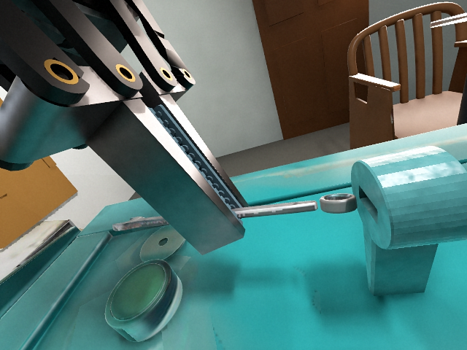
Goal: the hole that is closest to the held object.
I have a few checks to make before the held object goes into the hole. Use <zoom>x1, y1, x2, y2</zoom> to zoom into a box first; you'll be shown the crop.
<zoom>260, 120, 430, 290</zoom>
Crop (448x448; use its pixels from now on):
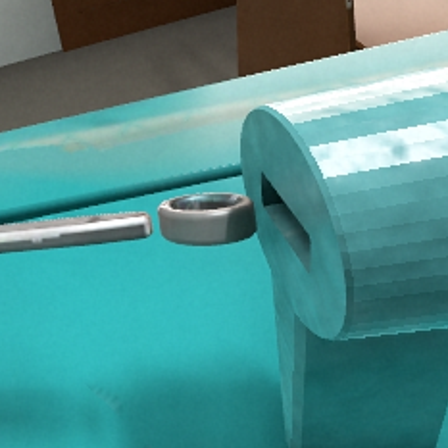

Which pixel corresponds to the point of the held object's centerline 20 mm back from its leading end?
[103, 228]

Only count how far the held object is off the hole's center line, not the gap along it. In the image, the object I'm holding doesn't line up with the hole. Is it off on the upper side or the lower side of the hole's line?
upper

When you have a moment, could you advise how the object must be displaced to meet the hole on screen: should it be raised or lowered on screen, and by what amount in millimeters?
Lowered, 1.4 mm

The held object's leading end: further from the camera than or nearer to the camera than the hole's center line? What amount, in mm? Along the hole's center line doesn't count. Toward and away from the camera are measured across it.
further, 6.9 mm

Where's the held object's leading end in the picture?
[254, 213]

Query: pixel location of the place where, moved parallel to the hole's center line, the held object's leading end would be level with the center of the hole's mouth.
[264, 211]

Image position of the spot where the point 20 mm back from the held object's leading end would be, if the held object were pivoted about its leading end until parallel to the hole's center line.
[105, 239]

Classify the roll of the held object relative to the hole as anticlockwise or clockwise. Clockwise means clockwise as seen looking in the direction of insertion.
anticlockwise

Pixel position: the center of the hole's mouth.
[283, 219]

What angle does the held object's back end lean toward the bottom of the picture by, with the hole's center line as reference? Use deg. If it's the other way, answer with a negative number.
-4.7
